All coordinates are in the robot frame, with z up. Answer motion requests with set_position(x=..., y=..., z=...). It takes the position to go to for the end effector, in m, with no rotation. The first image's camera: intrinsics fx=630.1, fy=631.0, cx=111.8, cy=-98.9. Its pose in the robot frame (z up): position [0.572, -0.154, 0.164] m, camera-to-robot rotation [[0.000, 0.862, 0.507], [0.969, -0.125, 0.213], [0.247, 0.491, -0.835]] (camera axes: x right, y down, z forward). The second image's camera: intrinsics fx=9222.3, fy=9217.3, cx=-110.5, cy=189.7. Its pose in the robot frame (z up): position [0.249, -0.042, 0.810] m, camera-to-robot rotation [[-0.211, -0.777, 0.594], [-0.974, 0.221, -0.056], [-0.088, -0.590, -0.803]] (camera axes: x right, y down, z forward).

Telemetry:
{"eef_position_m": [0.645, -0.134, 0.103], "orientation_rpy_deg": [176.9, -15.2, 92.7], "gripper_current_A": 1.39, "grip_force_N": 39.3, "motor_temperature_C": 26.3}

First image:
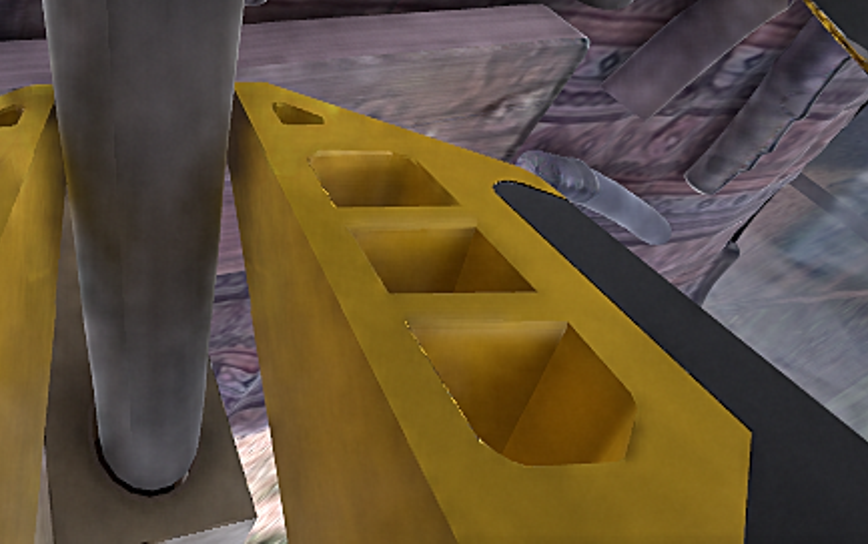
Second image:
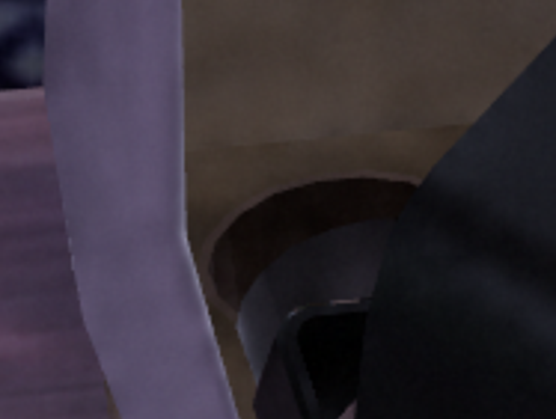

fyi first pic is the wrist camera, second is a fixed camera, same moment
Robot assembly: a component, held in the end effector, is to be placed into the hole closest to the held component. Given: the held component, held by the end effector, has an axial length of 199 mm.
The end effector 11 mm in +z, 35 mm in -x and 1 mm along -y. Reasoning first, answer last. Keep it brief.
Now at [0.645, -0.134, 0.103]
Move by [-0.035, -0.001, 0.011]
x: 0.645 - 0.035 = 0.610
y: -0.134 - 0.001 = -0.135
z: 0.103 + 0.011 = 0.114
Answer: set_position(x=0.610, y=-0.135, z=0.114)
